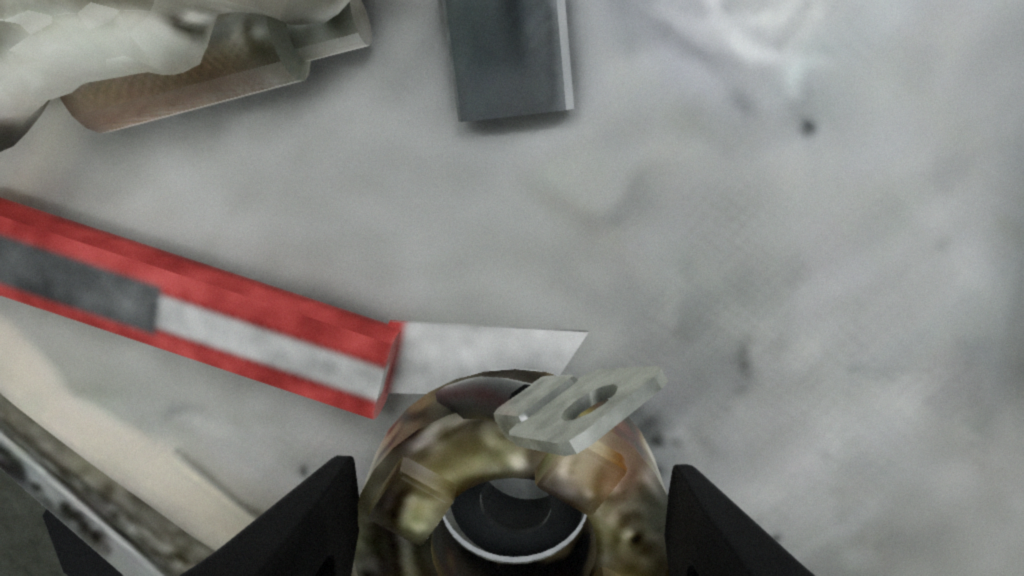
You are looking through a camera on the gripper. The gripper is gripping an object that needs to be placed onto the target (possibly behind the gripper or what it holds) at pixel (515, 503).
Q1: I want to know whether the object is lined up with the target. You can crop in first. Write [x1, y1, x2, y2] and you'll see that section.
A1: [350, 186, 740, 576]
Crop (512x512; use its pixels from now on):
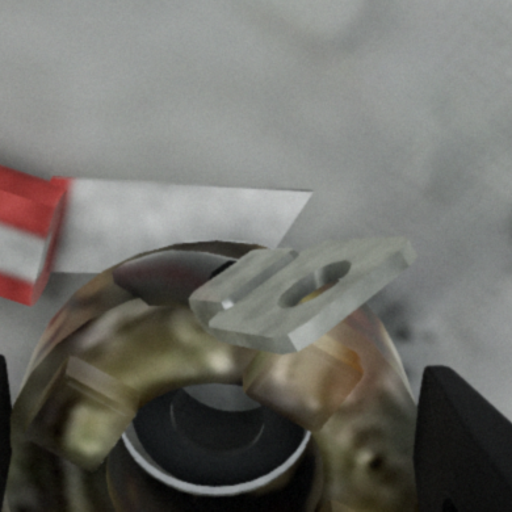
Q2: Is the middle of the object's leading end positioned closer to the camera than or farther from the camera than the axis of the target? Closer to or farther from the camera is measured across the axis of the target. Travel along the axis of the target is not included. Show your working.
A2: Leading end at (215, 405), target at (216, 416)
Gap along the axis ≈ 3.3 mm
Pushed straight on, it lands at (218, 392)
Its miss has a component of 24.0 px closer to the camera
Scale that way ≈ 5.81 px/mm
Offset = 24.0 / 5.81 = 4.1 mm
Final answer: Closer
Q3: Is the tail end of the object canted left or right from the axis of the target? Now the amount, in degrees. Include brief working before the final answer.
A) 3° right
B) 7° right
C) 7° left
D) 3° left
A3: Leading end at (215, 405)
20 mm back along its center line: (214, 505)
If it were straight, that would be at (194, 502)
The difference has a component of 20.6 px right
At about 8.26 px/mm, that's 20.6 / 8.26 = 2.5 mm
Its tail end leans asin(2.5 / 20) = 7° that way, so its leading end points left
Final answer: B
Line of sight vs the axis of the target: 36°
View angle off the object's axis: 35°
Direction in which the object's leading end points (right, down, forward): [0.01, -0.31, 0.95]
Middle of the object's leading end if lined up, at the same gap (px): (213, 430)
